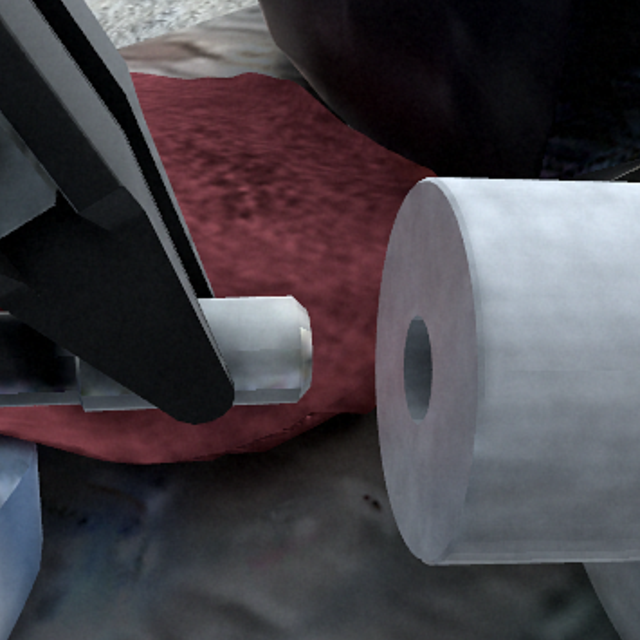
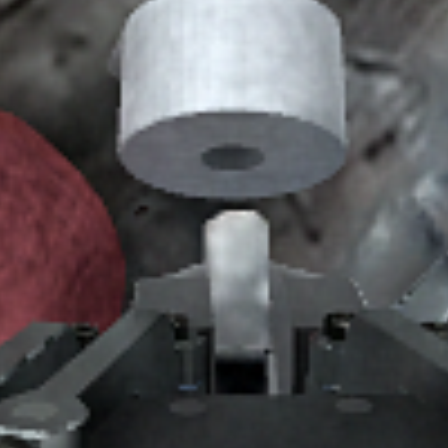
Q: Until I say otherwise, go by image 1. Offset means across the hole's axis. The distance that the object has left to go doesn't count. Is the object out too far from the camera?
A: No
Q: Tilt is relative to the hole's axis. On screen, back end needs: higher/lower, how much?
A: Higher, 2°
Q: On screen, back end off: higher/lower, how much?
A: Lower, 2°
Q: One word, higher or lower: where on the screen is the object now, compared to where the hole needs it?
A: higher
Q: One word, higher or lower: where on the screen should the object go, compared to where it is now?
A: lower
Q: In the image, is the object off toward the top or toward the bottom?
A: Top
